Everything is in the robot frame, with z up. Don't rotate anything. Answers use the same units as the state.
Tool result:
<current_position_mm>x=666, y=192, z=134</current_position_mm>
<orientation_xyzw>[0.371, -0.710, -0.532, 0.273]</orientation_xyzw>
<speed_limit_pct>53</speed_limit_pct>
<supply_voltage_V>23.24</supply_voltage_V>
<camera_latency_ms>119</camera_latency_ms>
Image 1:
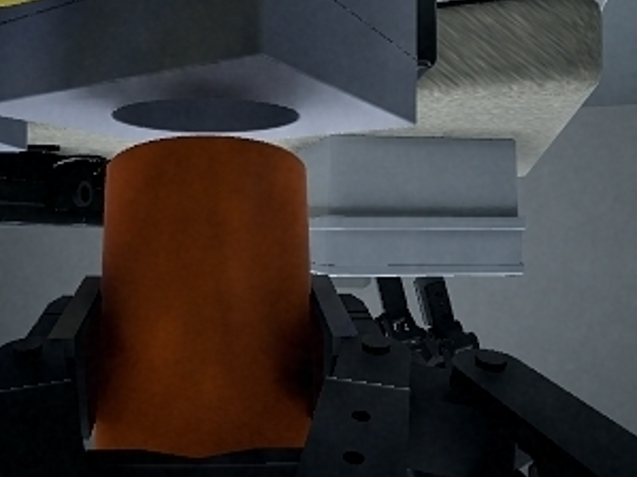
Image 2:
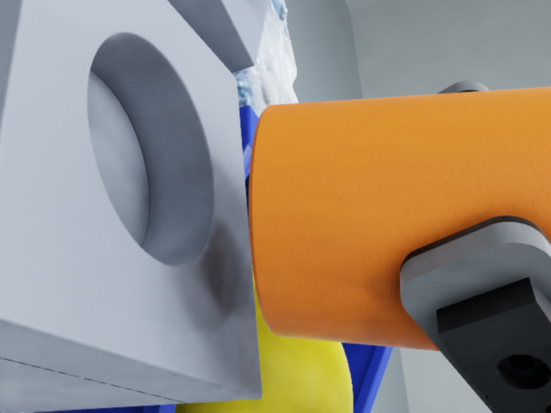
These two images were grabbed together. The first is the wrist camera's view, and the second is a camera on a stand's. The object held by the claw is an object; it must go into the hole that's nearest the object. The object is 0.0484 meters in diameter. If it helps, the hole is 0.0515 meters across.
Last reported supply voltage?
23.24 V
